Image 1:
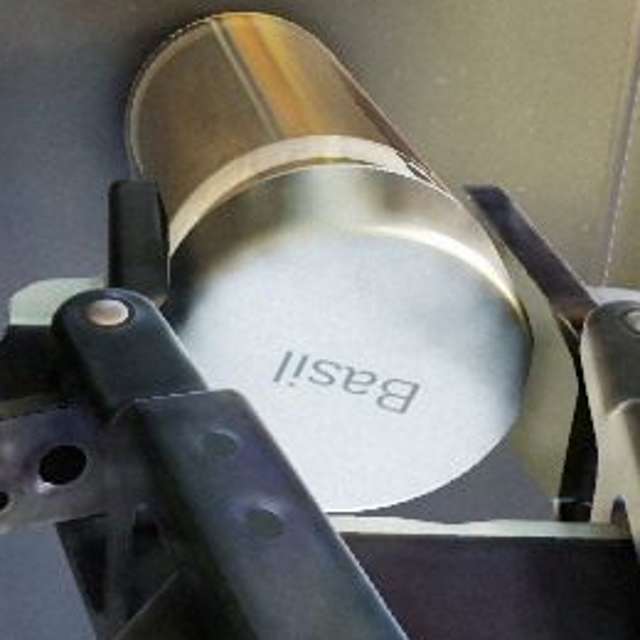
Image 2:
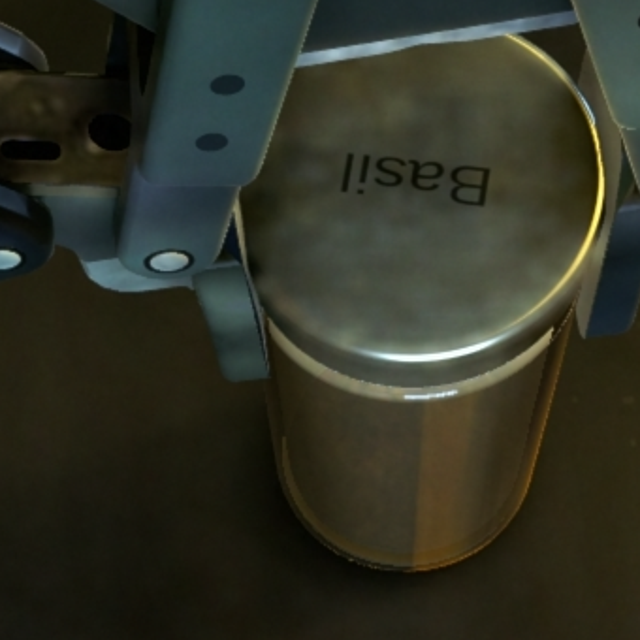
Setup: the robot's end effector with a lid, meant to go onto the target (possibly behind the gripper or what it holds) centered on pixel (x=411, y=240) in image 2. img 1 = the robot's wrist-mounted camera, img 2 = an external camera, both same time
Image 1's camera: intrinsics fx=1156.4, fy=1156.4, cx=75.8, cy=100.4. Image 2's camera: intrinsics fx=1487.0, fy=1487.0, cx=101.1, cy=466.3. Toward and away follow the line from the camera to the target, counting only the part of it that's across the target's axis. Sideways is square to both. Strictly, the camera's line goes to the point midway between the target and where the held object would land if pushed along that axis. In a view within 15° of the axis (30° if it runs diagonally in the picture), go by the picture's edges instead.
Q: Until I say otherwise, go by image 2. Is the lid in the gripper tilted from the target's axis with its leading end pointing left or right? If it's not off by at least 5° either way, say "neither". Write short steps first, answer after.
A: Leading end at (413, 221)
10 mm back along its center line: (414, 192)
If it were straight, that would be at (415, 178)
The difference has a component of 0.8 px left
At about 8.44 px/mm, that's 0.8 / 8.44 = 0.1 mm
Its back end leans asin(0.1 / 10) = 1° that way, so its leading end points right
So: neither
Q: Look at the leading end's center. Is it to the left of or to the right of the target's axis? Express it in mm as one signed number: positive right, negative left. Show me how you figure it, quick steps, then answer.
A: Leading end at (413, 221), target at (411, 240)
Gap along the axis ≈ 4.2 mm
Pushed straight on, it lands at (413, 238)
Its miss has a component of 1.3 px right
Scale that way ≈ 7.86 px/mm
Offset = 1.3 / 7.86 = 0.2 mm
So: 0.2
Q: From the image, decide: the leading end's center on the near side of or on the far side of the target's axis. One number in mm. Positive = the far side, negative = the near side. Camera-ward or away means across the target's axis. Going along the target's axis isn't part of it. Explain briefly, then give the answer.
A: Image 2: leading end at (413, 221), target at (411, 240)
Image 1: leading end at (326, 309), target at (318, 297)
Let g be the gap along the axis, d the offset away from image 2's camera, and s the offset to the right in image 2
s ≈ 0.2 mm
In image 2 it looks 2.4 mm out along the axis: 0.5 g + 0.87 d = 2.4
In image 1 it looks 1.9 mm out along the axis: 0.49 g - 0.71 d + 0.5 s = 1.9
Solving: g = 4.2 mm, d = 0.4 mm
So: 0.4
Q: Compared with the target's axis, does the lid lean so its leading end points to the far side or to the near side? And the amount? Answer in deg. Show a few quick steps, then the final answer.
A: If it were straight, the lid would be seen about 31° from end-on
It's seen about 21° from end-on
Its back end leans 31 - 21 = 10° to the near side, so its leading end points to the far side
So: 10° to the far side
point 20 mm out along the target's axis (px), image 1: (354, 376)
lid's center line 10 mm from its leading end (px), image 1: (340, 361)
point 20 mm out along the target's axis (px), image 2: (415, 154)
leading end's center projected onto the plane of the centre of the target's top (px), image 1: (320, 294)
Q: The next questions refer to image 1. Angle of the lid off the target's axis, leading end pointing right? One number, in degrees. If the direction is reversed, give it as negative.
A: 6
